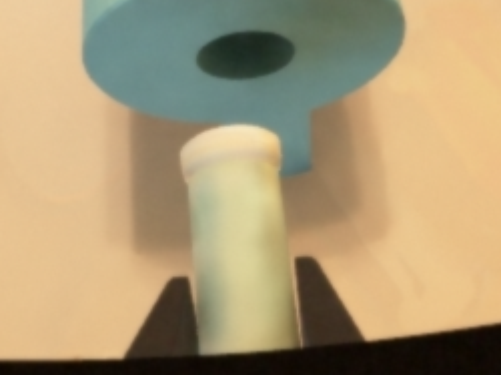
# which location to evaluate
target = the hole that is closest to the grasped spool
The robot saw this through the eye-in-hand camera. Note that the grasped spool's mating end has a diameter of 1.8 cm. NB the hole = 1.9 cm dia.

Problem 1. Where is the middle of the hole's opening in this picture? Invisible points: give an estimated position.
x=245, y=56
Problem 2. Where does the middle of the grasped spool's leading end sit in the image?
x=229, y=144
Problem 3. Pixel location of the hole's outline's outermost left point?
x=195, y=61
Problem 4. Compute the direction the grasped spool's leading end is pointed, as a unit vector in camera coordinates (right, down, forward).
[-0.10, -0.84, 0.54]
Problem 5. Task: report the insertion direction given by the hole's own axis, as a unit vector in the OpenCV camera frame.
[-0.09, -0.84, 0.53]
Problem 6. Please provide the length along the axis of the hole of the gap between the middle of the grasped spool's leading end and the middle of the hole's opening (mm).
16.6 mm
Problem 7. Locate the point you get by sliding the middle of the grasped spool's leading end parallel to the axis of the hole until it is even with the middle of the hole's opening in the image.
x=222, y=63
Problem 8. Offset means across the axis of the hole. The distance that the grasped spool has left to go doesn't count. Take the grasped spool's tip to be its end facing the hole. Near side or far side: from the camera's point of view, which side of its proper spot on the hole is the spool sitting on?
Far side
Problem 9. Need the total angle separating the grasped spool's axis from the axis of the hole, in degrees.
1 degree
